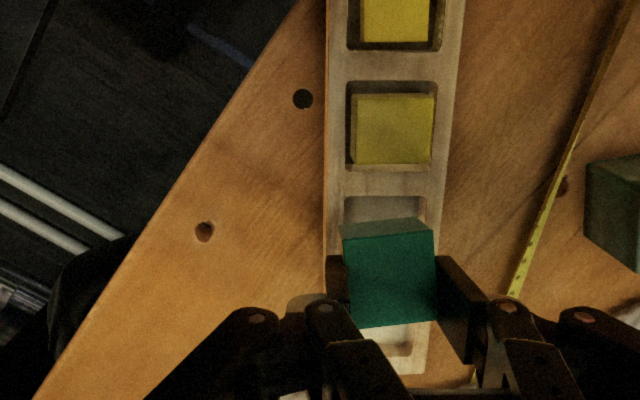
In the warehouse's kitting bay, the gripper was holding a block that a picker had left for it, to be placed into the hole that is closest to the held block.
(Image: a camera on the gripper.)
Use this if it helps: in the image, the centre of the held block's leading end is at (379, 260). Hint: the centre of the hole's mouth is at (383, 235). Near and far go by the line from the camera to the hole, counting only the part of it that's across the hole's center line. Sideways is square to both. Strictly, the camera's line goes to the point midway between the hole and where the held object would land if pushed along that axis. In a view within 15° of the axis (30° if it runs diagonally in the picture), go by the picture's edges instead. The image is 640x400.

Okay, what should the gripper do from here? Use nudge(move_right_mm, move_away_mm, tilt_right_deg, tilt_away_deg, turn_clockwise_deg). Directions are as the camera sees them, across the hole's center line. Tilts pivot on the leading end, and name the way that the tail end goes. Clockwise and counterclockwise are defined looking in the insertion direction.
nudge(5.2, 4.4, -4, 10, 6)
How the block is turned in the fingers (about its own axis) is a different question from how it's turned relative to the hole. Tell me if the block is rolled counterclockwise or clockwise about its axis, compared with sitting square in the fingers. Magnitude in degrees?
7° counterclockwise
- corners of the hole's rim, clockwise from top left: (343, 196), (427, 195), (420, 272), (341, 273)
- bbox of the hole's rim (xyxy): [341, 195, 427, 273]
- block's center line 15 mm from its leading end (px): (387, 273)
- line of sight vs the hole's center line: 27°
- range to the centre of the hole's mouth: 20.9 cm
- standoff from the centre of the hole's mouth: 28.3 mm
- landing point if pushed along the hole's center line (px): (369, 231)
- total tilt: 11°
